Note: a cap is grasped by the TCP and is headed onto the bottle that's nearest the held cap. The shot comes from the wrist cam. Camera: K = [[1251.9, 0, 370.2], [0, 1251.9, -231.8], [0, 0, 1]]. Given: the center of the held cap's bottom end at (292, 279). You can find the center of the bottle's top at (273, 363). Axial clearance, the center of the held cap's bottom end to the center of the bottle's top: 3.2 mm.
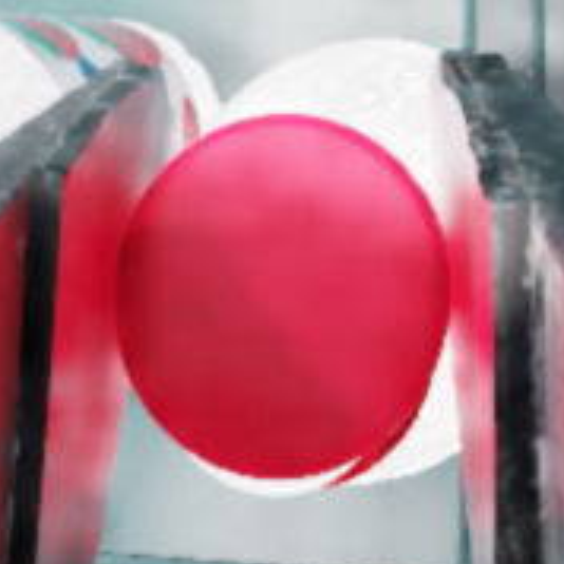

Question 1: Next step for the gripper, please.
Swing the cap's tail end 5 degrees left and 6 degrees down in the image, pivoting on its leading end. Move the cap 2.5 mm left and 8.7 mm down in the image. Then slide it straight on.
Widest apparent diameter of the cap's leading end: 341 px
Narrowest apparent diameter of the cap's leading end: 314 px
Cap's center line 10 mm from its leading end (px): (283, 287)
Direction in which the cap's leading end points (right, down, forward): [0.03, 0.31, 0.95]
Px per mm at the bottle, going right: 9.7
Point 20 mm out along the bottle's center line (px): (228, 420)
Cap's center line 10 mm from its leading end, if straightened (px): (273, 298)
